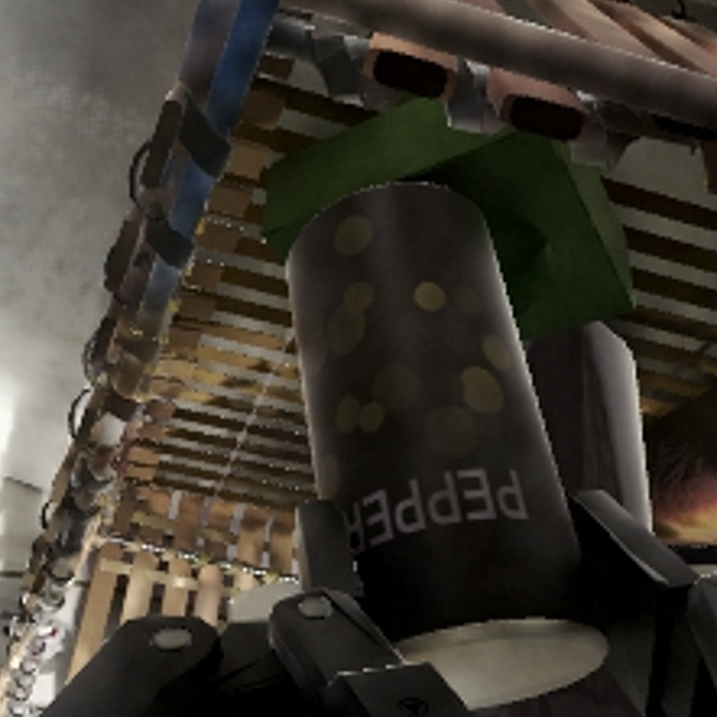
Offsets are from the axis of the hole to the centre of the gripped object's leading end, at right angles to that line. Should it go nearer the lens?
No
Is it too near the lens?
Yes
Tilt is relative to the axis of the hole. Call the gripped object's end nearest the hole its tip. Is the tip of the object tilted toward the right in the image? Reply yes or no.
no
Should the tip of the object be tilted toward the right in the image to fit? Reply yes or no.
yes
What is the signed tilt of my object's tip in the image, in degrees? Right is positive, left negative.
-12°
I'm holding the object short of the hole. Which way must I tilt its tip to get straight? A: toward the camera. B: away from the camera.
B
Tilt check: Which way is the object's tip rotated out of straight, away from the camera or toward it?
The tip is rotated 3° toward the camera.
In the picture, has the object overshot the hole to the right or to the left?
It has overshot to the left.
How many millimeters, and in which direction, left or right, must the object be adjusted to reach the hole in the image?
15 mm, right
